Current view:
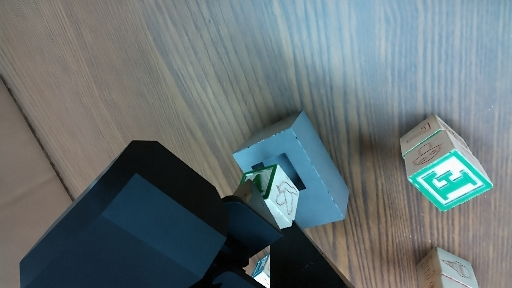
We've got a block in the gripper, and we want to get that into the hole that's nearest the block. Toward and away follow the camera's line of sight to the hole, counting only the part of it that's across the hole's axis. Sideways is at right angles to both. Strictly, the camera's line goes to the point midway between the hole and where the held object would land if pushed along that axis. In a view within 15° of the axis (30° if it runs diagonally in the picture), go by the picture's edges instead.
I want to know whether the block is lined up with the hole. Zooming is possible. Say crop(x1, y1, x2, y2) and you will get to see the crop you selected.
crop(210, 90, 340, 220)
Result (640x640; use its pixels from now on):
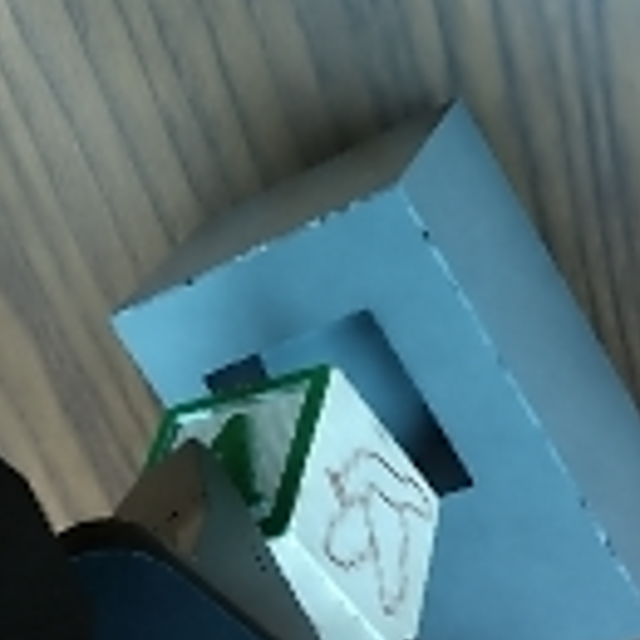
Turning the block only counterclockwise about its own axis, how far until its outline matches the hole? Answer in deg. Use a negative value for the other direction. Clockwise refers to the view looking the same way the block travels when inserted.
4
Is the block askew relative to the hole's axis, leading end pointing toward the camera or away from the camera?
Toward
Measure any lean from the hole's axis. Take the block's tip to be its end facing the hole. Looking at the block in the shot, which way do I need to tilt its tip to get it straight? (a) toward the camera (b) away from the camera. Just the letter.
b
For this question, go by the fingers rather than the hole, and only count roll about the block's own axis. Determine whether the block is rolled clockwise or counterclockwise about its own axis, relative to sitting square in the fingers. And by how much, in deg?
Clockwise, 11°
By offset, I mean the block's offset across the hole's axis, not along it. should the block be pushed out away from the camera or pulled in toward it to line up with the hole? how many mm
pushed out away from the camera, 10 mm
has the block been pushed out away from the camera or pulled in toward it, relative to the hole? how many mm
pulled in toward the camera, 10 mm
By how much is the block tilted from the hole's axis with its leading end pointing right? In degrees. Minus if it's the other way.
-12
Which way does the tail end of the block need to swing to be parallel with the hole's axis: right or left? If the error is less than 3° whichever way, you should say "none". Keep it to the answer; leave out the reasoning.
Left
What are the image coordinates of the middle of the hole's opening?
[334, 429]
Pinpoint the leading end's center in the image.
[302, 451]
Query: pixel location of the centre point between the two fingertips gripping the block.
[274, 537]
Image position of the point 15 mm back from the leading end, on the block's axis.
[279, 534]
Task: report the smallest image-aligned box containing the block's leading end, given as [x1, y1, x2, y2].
[163, 358, 443, 532]
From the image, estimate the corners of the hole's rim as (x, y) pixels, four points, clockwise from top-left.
[200, 377], [368, 306], [475, 485], [304, 540]
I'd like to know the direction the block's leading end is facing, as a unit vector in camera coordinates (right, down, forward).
[0.25, -0.66, 0.71]
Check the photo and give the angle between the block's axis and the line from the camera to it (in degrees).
51°
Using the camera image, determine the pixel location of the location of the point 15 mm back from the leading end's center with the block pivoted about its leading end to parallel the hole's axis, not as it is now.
[267, 510]
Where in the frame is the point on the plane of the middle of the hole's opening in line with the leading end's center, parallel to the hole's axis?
[347, 376]
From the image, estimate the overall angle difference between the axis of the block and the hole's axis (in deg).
17°
